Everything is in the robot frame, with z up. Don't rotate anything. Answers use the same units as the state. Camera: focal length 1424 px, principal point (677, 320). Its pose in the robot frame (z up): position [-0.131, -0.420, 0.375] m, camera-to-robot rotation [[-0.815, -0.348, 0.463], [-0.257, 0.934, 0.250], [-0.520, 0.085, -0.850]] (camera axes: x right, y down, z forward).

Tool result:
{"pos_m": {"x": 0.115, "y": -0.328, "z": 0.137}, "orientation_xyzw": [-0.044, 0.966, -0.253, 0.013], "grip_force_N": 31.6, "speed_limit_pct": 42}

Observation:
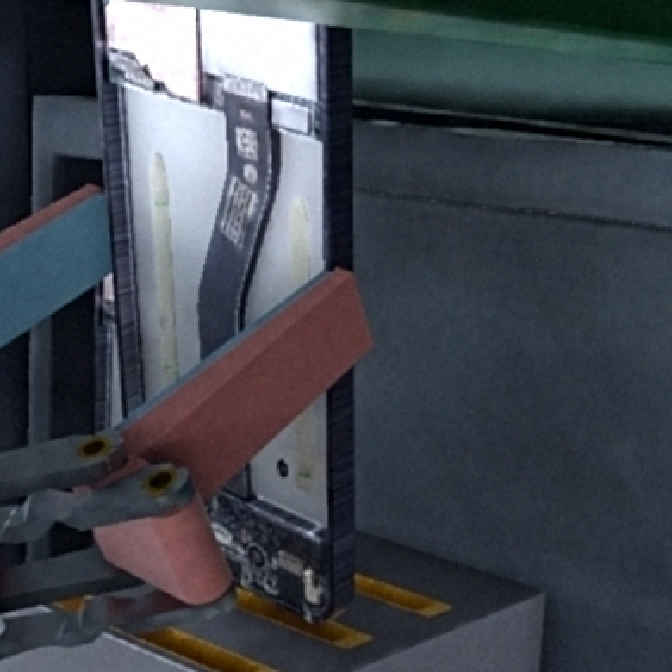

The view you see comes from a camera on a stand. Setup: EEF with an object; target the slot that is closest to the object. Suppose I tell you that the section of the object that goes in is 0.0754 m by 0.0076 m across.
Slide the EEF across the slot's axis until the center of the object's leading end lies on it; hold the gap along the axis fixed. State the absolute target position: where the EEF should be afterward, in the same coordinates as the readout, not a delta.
{"x": 0.115, "y": -0.328, "z": 0.137}

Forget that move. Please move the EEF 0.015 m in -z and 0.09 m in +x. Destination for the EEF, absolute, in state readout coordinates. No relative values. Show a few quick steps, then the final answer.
Now at {"x": 0.115, "y": -0.328, "z": 0.137}
Move by {"x": 0.090, "y": 0.000, "z": -0.015}
x: 0.115 + 0.090 = 0.205
y: -0.328 + 0.000 = -0.328
z: 0.137 - 0.015 = 0.122
Answer: {"x": 0.205, "y": -0.328, "z": 0.122}
